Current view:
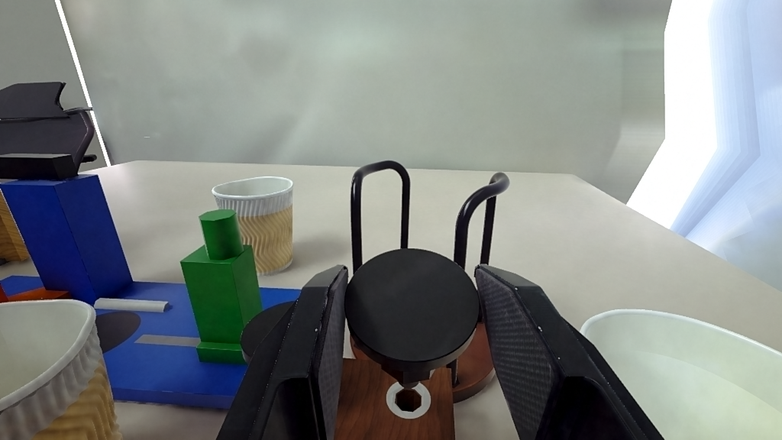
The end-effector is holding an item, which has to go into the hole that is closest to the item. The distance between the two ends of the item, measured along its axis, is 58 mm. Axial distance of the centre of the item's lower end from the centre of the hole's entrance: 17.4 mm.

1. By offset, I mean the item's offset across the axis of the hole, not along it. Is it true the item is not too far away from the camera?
Yes

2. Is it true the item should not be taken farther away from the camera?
No

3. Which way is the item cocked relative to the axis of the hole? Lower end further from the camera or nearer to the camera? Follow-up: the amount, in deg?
20° further

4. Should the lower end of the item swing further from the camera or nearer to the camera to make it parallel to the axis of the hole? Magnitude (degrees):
20° nearer
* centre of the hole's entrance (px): (408, 398)
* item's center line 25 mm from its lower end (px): (409, 350)
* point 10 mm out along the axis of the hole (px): (408, 381)
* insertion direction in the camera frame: [0.00, 0.93, 0.36]
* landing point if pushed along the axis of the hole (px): (407, 410)
